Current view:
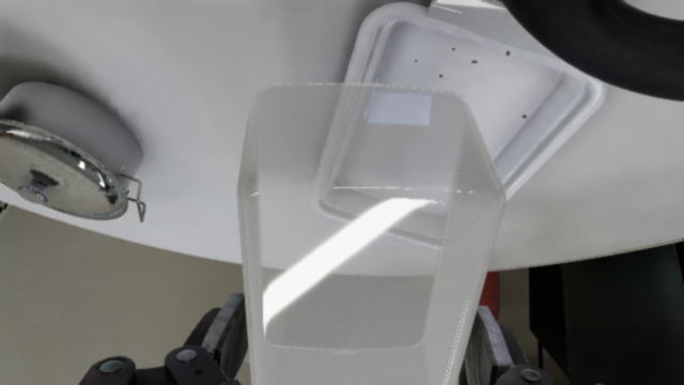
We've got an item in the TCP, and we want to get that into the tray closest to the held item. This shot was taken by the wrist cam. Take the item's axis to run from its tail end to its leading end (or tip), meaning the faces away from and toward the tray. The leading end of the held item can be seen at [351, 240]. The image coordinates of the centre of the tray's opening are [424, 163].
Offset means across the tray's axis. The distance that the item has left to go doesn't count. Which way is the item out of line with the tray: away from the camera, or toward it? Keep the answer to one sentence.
It is out of line away from the camera.

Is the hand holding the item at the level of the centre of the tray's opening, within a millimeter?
no

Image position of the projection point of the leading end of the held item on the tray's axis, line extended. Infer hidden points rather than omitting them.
[412, 247]

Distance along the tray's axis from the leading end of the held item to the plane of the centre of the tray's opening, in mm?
49 mm

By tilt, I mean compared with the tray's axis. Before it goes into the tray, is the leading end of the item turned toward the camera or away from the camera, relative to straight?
away

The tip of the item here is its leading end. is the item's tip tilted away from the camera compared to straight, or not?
yes

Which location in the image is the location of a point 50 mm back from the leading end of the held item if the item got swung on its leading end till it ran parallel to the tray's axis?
[327, 348]

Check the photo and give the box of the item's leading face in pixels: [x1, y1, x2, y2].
[247, 76, 477, 352]

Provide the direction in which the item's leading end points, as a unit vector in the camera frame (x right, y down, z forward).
[-0.03, -0.52, 0.86]

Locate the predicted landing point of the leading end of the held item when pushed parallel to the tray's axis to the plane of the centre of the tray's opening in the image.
[370, 159]

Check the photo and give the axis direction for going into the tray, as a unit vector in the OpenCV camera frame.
[0.21, -0.80, 0.56]

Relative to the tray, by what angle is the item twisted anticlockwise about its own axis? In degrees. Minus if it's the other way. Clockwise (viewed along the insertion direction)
11.8

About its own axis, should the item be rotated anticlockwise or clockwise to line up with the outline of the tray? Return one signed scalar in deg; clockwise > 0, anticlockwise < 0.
11.8

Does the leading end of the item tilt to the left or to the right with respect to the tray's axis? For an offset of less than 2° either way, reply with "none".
left

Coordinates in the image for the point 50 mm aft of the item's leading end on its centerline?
[357, 322]

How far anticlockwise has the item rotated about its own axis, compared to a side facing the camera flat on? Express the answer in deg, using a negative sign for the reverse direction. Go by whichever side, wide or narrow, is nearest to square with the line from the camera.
-6.9
